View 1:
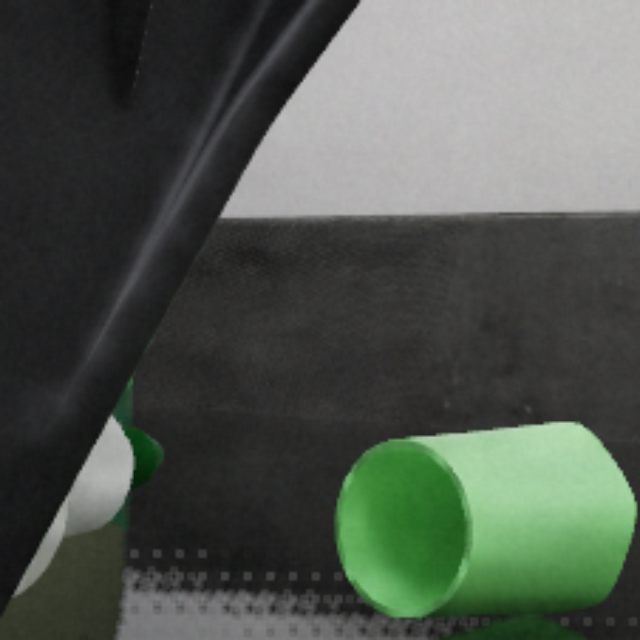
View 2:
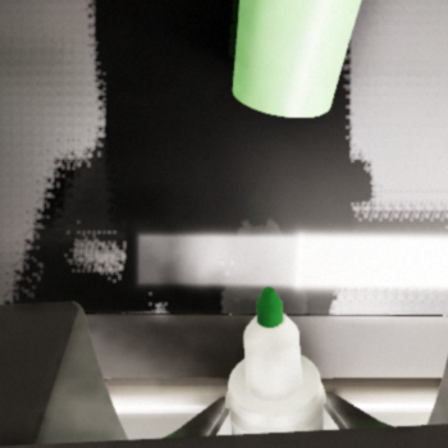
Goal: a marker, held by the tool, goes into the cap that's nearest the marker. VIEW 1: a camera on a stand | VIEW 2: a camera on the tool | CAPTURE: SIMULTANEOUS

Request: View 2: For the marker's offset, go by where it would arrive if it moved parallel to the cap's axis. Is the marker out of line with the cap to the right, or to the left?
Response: right

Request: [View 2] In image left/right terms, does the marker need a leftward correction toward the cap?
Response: Yes

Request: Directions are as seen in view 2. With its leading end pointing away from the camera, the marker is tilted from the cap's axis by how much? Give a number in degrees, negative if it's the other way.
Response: -5

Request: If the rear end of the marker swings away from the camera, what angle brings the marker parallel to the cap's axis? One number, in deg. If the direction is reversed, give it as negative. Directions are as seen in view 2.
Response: -5

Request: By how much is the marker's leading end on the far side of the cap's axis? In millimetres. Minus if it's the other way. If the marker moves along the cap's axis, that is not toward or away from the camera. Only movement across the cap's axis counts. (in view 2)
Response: -6.5

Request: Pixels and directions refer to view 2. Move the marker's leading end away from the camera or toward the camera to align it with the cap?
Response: Away
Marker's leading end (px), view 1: [155, 454]
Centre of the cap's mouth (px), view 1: [401, 529]
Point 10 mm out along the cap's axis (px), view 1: [323, 534]
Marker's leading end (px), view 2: [268, 289]
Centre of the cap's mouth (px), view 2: [281, 97]
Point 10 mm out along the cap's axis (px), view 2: [271, 155]
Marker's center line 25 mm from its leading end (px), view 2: [276, 407]
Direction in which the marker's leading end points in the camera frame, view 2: [-0.05, -0.92, -0.39]
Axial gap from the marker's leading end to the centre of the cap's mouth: 30.6 mm
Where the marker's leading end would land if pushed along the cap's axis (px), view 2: [300, 116]
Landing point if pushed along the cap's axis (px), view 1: [425, 450]
